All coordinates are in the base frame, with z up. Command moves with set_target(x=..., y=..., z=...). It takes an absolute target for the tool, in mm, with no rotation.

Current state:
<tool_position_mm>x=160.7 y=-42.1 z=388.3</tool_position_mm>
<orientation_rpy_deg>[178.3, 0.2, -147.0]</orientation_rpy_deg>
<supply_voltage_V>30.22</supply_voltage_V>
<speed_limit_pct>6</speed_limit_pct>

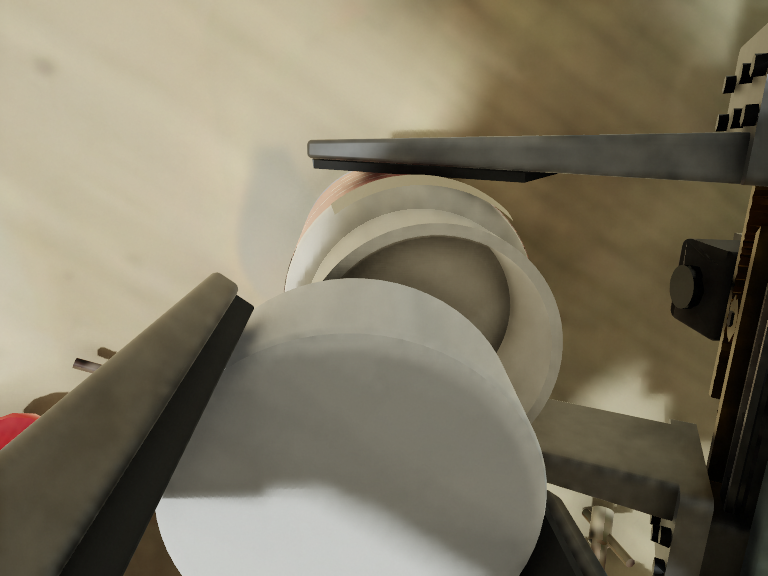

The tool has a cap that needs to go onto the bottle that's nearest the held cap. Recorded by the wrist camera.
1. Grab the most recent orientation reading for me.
[178.3, 0.2, -147.0]
